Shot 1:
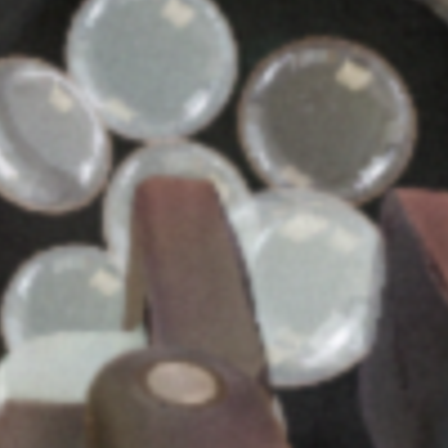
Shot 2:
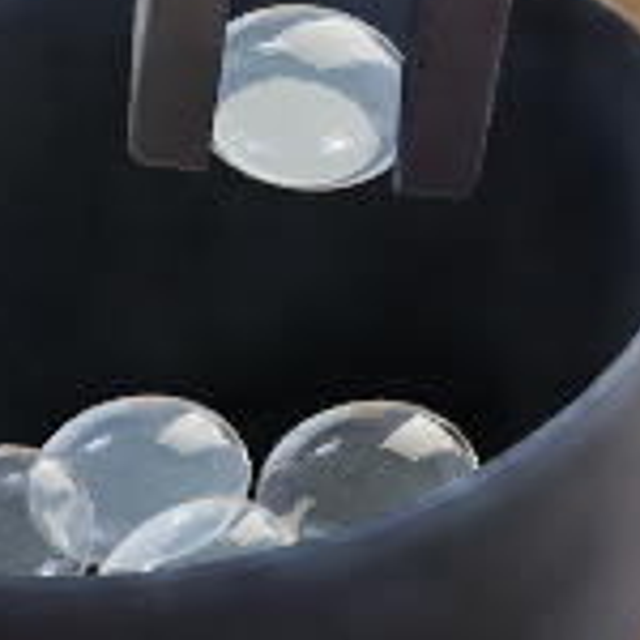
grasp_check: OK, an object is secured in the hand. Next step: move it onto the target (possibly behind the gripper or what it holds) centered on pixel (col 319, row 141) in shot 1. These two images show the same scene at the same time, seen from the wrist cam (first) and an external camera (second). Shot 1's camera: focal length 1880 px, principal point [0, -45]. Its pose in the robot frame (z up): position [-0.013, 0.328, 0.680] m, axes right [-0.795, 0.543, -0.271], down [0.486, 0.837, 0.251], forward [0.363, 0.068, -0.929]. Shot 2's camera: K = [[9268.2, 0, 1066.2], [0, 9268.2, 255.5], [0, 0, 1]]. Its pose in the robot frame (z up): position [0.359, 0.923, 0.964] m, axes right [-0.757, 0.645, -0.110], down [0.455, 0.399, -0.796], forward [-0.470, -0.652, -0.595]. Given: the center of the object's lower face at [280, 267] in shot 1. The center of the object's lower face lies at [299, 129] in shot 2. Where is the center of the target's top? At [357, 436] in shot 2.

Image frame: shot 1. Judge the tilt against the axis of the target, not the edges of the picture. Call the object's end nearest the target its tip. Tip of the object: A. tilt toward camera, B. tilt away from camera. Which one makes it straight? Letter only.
B

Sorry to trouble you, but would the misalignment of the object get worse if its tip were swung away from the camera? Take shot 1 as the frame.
No

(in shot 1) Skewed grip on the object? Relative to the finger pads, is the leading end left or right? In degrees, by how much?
0 degrees
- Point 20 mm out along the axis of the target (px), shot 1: [296, 212]
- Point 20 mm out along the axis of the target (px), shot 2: [320, 248]
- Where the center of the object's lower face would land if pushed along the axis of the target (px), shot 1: [321, 143]
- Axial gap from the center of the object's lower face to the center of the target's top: 33 mm
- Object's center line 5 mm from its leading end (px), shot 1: [289, 297]

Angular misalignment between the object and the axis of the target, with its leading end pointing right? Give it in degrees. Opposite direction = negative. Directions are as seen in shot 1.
-17

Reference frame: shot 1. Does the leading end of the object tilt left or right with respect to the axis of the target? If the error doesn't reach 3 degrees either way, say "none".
Left
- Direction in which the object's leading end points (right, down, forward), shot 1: [0.00, -0.37, 0.93]
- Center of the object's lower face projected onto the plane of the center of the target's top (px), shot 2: [360, 437]
